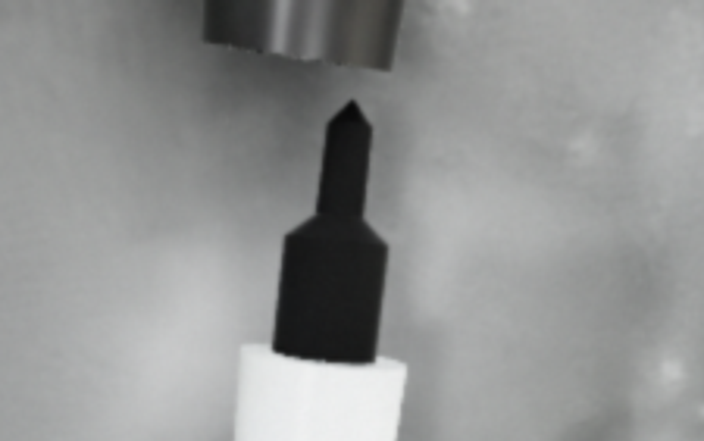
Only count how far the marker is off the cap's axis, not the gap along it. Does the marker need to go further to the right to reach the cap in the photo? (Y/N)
N

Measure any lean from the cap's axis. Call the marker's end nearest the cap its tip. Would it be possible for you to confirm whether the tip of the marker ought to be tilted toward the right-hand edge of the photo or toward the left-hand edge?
It ought to be tilted toward the right-hand edge.

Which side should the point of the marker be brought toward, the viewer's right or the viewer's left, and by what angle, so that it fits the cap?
The viewer's right, 2°

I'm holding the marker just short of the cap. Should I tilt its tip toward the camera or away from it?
Toward the camera.

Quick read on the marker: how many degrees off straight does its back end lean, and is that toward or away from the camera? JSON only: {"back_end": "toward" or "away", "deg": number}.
{"back_end": "toward", "deg": 10}
